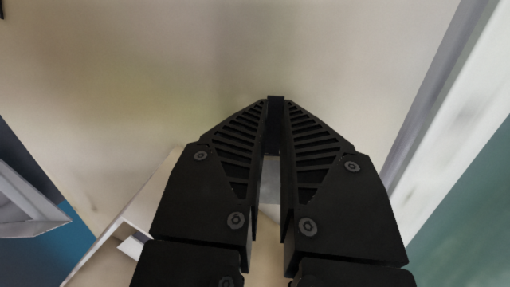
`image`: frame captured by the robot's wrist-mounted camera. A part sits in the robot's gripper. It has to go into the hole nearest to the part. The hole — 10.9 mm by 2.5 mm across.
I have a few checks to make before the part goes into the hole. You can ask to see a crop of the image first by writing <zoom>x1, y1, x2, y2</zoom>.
<zoom>220, 80, 320, 180</zoom>
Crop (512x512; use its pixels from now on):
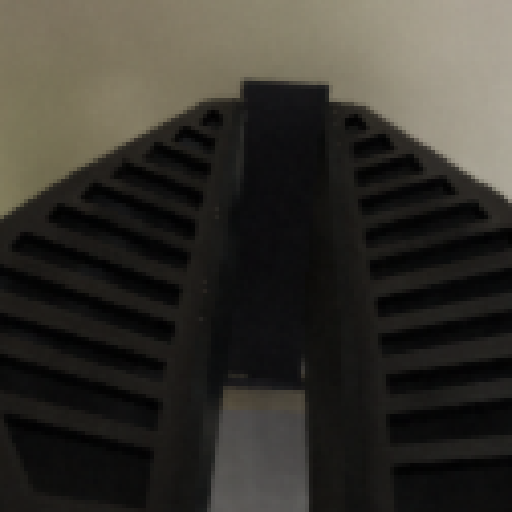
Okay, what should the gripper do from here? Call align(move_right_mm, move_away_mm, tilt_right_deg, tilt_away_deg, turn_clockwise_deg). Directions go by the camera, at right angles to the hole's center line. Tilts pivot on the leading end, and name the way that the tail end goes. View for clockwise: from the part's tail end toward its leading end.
align(-0.2, 0.4, 0, -4, -11)
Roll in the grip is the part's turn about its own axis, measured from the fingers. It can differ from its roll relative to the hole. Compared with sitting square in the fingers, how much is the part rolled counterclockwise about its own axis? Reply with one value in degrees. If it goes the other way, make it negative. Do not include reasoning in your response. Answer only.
-8.7
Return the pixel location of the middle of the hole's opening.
[262, 383]
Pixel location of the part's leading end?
[264, 376]
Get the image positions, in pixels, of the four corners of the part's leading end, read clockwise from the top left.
[228, 368], [302, 379], [300, 384], [226, 373]
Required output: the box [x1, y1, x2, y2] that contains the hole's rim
[221, 376, 303, 390]
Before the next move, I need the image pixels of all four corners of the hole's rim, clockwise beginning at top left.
[221, 376], [302, 379], [303, 390], [221, 386]
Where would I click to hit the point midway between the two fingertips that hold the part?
[275, 211]
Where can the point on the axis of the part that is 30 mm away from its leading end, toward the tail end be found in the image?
[280, 151]
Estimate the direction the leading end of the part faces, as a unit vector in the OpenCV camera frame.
[-0.02, 0.90, 0.43]
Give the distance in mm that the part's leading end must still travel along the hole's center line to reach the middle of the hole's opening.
1.3 mm
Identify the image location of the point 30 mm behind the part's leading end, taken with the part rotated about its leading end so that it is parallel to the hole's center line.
[278, 155]
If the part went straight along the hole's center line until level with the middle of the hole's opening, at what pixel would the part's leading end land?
[263, 384]
